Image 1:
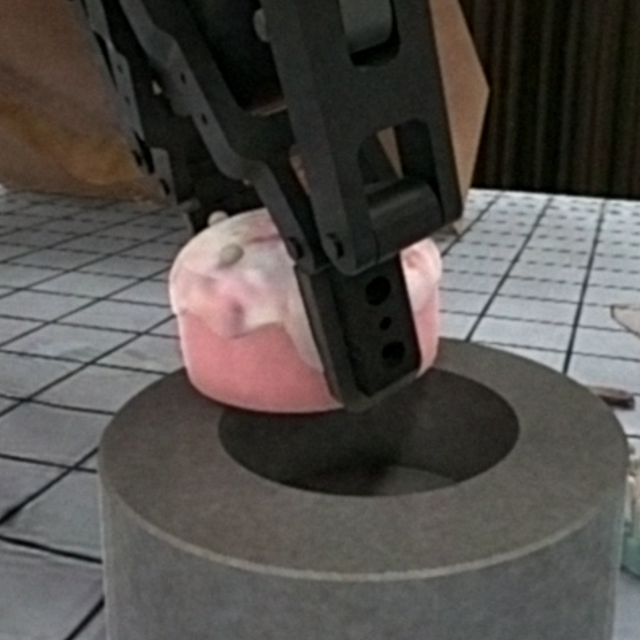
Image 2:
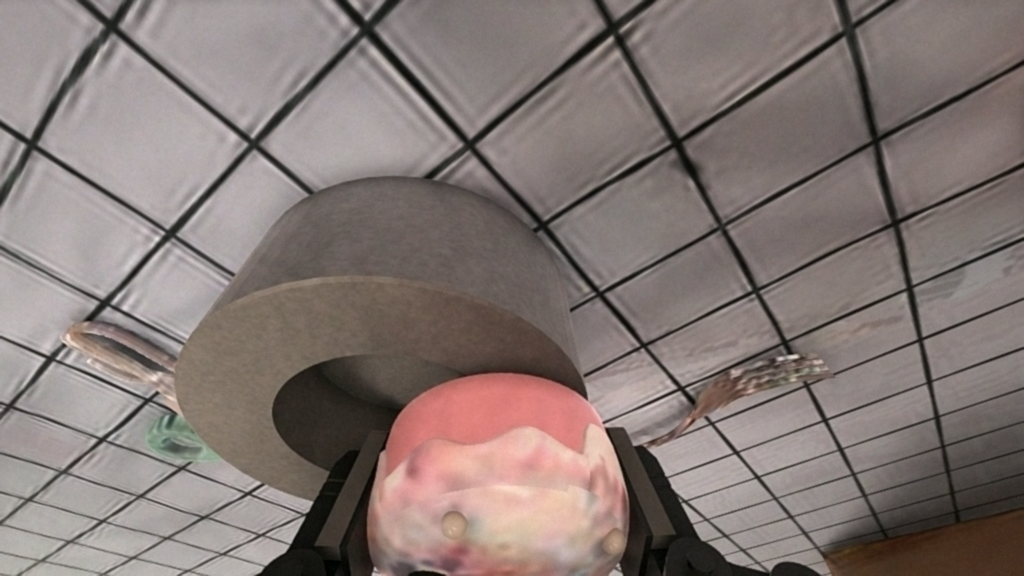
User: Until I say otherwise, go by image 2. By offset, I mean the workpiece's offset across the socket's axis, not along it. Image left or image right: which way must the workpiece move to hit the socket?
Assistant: Image left

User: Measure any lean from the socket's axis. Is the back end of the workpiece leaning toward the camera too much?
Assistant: Yes
